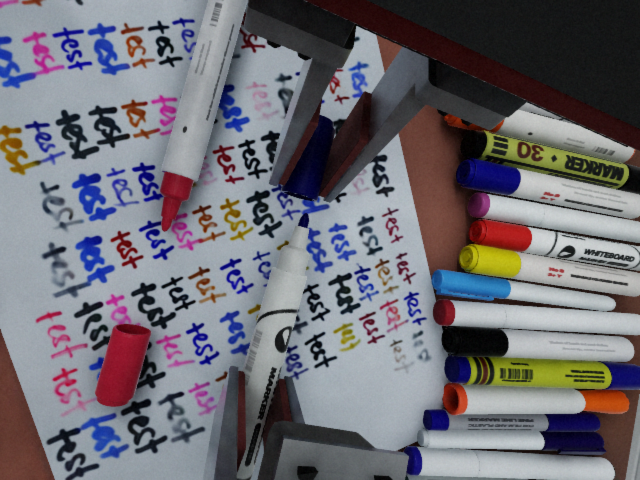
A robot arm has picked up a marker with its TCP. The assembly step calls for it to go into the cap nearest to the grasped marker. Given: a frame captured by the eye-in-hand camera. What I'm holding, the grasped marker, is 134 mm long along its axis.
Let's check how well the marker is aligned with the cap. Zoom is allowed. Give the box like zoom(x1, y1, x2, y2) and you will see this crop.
zoom(260, 170, 380, 290)
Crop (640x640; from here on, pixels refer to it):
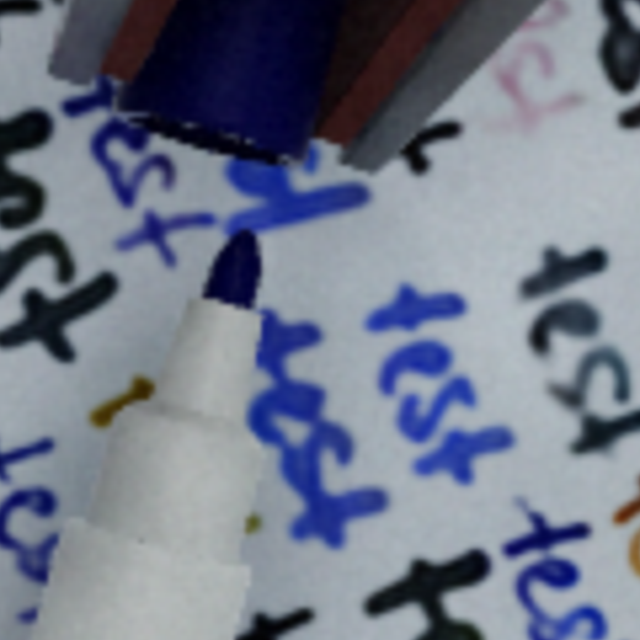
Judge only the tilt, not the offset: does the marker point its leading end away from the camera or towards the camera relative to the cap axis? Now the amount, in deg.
away, 2°
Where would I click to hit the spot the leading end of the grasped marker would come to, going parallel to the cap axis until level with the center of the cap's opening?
(267, 159)
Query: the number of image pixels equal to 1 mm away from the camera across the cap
1.4
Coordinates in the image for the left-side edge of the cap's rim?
(126, 117)
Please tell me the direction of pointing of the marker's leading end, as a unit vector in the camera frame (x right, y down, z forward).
[0.27, -0.96, 0.05]
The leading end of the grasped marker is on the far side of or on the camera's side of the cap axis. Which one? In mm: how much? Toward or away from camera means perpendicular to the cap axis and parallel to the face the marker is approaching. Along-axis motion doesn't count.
Can't tell exactly from this view: probably between 6 mm to the camera's side and 11 mm to the far side. A closer look or another angle would help.
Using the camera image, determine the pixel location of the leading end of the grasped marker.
(248, 227)
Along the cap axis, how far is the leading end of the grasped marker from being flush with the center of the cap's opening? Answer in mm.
6 mm
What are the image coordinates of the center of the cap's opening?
(207, 140)
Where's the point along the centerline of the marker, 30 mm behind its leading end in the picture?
(148, 580)
